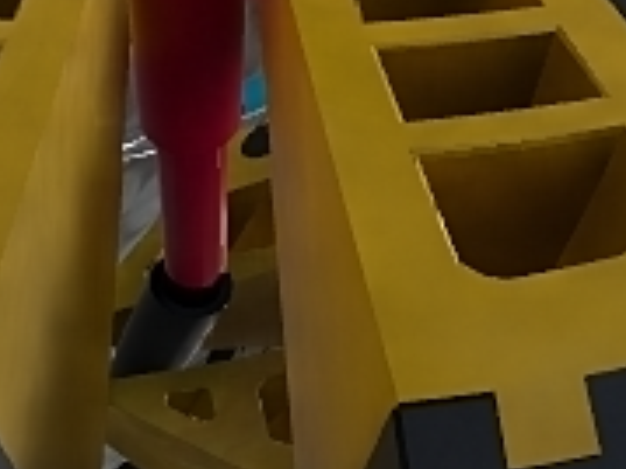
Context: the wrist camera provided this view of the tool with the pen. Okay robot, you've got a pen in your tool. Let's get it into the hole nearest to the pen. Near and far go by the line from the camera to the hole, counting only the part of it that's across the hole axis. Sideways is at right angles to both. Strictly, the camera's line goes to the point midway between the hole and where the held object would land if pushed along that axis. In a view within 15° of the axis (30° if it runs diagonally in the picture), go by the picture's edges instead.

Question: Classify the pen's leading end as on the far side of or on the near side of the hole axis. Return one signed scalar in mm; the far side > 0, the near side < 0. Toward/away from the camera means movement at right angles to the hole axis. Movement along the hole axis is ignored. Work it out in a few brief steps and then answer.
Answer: Leading end at (195, 263), hole at (191, 283)
Gap along the axis ≈ 1.9 mm
Pushed straight in, it lands at (192, 269)
Its miss has a component of 13.1 px to the far side
Scale that way ≈ 6.52 px/mm
Offset = 13.1 / 6.52 = 2.0 mm
So: 2.0

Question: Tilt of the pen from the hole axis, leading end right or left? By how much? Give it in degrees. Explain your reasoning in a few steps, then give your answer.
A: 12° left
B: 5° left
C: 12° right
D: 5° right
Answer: Leading end at (195, 263)
50 mm back along its center line: (186, 26)
If it were straight, that would be at (308, 30)
The difference has a component of 111.4 px left
At about 10.6 px/mm, that's 111.4 / 10.6 = 10.5 mm
Its tail end leans asin(10.5 / 50) = 12° that way, so its leading end points right
So: C

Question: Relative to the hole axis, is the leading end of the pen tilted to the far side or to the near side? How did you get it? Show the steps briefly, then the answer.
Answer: Leading end at (195, 263)
50 mm back along its center line: (186, 26)
If it were straight, that would be at (308, 30)
The difference has a component of 35.3 px to the near side
At about 7.75 px/mm, that's 35.3 / 7.75 = 4.6 mm
Its tail end leans asin(4.6 / 50) = 5° that way, so its leading end points to the far side
So: far side
